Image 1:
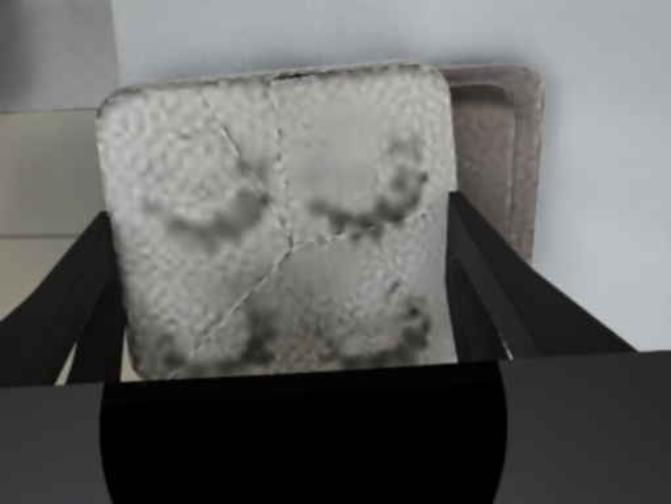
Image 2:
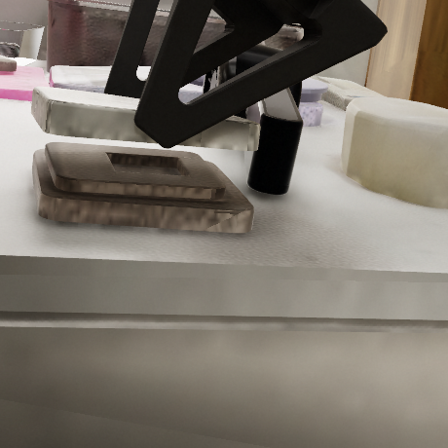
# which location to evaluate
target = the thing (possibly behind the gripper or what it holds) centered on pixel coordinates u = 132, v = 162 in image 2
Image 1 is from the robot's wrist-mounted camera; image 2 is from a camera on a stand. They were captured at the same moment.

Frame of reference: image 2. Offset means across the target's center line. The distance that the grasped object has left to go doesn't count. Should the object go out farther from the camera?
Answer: Yes

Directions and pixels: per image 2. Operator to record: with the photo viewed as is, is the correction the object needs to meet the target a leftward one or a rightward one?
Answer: Leftward

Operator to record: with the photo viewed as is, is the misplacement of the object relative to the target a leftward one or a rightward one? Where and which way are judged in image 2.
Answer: Rightward

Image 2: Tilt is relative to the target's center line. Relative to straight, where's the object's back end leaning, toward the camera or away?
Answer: It's leaning away from the camera.
